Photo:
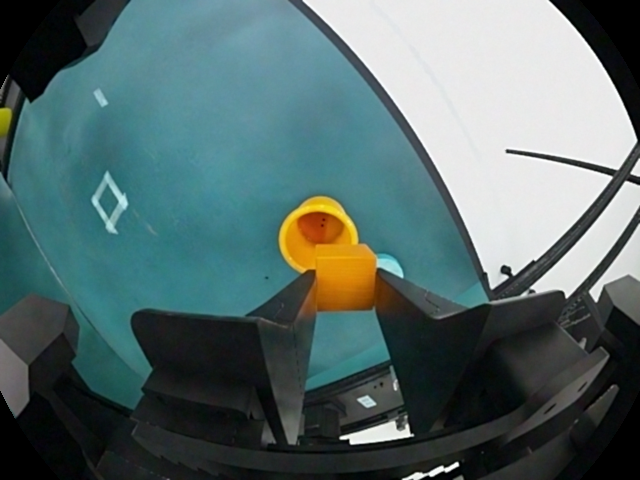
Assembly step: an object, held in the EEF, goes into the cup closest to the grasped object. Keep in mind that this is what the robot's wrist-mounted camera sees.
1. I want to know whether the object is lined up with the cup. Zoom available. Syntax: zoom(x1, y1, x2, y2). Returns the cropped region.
zoom(260, 150, 440, 330)
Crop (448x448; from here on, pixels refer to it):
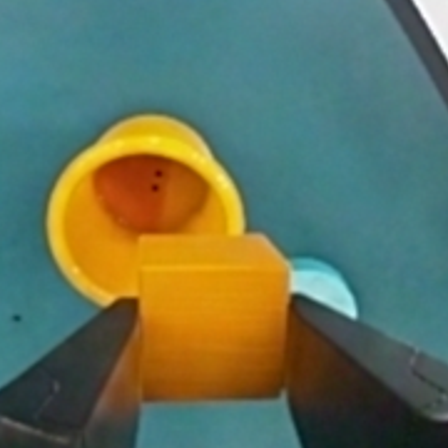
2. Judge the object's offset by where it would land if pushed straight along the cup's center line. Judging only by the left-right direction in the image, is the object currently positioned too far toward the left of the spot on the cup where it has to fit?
No
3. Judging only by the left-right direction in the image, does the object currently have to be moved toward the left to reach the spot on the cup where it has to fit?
Yes
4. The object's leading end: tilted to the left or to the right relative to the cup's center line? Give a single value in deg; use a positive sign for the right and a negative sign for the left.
-3
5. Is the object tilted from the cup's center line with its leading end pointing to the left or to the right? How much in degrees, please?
3 degrees left
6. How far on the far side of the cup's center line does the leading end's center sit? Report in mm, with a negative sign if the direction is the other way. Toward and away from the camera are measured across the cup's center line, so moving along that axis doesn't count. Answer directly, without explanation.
-11.4
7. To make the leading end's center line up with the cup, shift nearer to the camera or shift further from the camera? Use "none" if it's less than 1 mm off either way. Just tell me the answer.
further
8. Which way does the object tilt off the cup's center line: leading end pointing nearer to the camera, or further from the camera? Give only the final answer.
further
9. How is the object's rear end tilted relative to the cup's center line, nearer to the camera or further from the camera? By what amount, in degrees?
11 degrees nearer
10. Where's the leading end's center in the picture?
[200, 293]
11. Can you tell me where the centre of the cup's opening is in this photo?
[144, 232]
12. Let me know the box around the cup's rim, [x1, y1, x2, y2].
[62, 152, 227, 305]
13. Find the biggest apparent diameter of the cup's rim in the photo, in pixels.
166
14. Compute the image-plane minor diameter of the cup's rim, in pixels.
152
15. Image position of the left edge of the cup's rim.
[61, 230]
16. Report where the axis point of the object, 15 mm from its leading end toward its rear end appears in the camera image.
[208, 318]
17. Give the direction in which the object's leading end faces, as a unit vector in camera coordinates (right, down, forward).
[-0.01, -0.19, 0.98]
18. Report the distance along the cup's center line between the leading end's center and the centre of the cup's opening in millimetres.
58.8 mm
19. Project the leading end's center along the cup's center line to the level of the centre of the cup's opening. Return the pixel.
[193, 198]
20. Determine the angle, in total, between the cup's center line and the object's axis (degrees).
11
